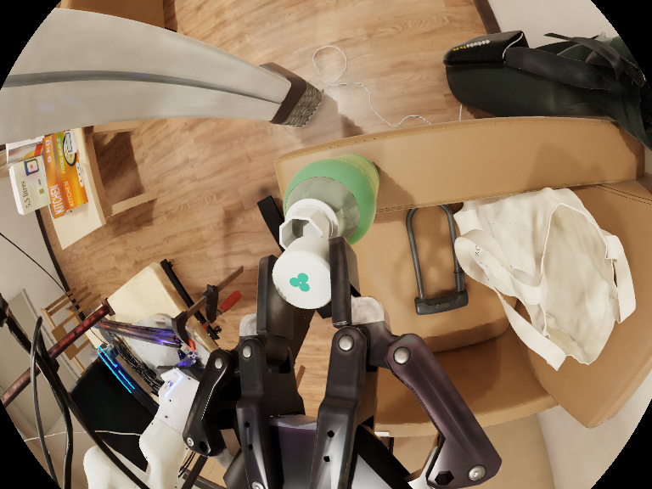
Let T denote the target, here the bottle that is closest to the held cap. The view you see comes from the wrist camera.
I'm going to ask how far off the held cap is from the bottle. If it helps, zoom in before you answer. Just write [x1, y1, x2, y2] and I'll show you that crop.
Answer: [230, 170, 390, 330]
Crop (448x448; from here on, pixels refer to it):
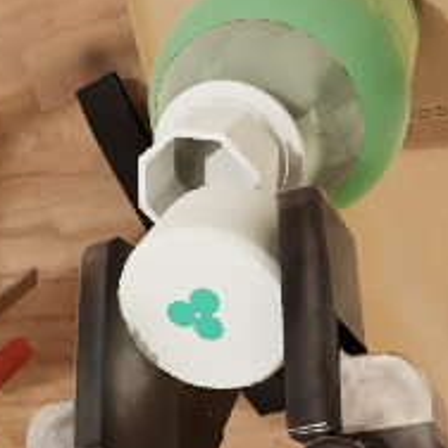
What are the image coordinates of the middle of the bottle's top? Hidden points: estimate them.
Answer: (196, 191)
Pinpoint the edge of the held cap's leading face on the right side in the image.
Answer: (317, 270)
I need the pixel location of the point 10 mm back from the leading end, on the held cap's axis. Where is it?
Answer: (219, 289)
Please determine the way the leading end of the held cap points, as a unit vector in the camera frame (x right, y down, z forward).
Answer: [0.20, -0.39, 0.90]
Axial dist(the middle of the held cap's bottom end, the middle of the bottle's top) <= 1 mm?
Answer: No
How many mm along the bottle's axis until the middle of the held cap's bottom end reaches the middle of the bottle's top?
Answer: 5 mm
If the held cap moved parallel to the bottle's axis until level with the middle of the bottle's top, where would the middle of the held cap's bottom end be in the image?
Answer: (240, 250)
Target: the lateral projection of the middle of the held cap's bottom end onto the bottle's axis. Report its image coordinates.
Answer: (188, 201)
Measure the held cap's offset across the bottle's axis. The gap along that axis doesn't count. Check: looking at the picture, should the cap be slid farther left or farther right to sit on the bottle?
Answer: Farther left
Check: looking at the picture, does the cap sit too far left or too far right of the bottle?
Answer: Too far right
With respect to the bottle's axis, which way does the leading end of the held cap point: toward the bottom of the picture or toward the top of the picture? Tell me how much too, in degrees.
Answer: 1 degree down
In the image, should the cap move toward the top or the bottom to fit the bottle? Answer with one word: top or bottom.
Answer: top
